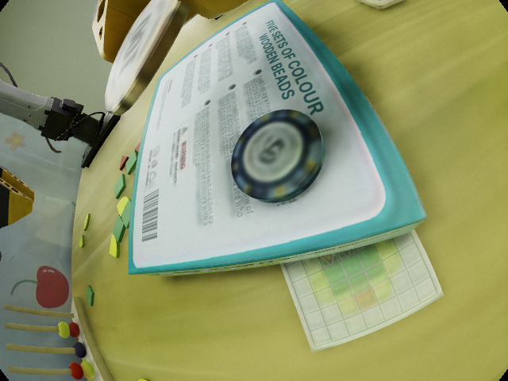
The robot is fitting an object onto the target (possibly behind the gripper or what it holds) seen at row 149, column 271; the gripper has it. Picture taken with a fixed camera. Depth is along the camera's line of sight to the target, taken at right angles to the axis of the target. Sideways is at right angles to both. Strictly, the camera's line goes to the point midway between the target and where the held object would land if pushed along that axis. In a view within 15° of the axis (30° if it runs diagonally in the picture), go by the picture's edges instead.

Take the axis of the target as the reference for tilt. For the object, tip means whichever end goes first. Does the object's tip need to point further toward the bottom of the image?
Yes

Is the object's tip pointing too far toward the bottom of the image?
No

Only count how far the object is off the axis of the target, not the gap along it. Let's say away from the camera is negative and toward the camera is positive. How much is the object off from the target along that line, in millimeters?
-9.6 mm
